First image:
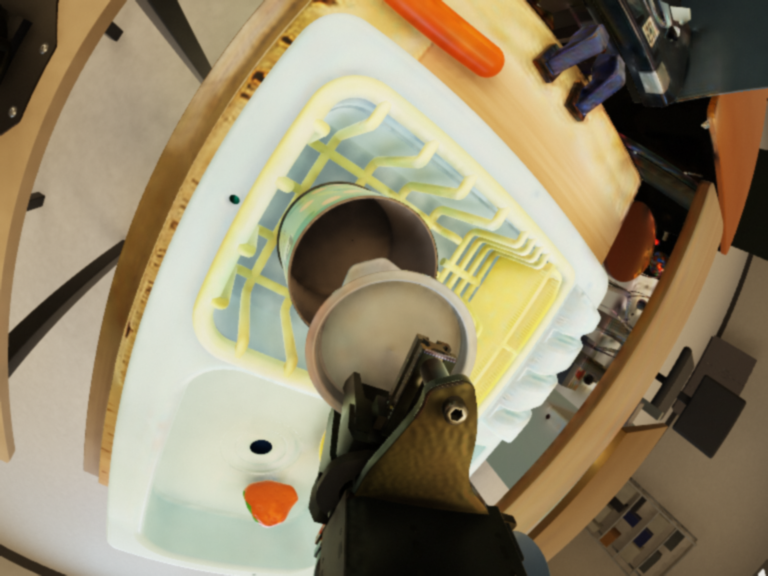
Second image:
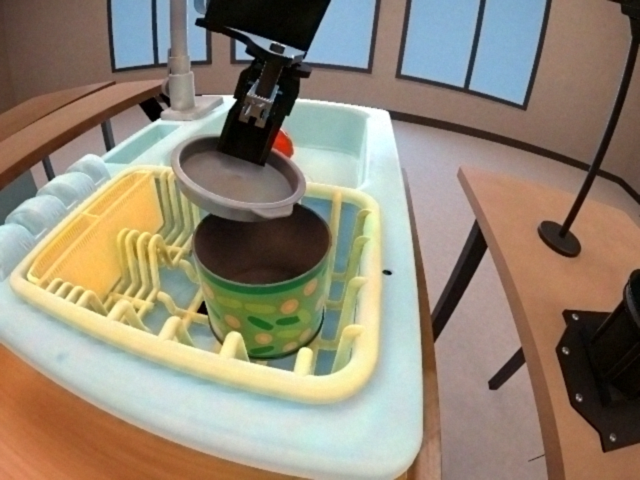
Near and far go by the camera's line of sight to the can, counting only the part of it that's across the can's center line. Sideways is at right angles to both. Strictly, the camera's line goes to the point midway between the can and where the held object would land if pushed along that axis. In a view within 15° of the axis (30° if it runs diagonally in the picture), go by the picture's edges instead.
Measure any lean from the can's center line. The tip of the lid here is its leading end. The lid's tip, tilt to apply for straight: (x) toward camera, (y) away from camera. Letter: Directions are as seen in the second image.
x
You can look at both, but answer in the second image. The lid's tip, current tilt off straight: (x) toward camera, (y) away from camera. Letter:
y
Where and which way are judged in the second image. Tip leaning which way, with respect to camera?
Away from the camera.
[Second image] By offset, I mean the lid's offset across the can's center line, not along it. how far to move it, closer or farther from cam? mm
closer, 24 mm
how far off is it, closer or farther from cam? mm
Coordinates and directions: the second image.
farther, 24 mm
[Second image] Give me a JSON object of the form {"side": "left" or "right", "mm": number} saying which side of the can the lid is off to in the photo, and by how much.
{"side": "left", "mm": 10}
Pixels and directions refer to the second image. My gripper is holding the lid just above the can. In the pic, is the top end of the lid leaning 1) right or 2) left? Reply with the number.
1
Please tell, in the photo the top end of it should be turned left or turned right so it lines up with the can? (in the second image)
left
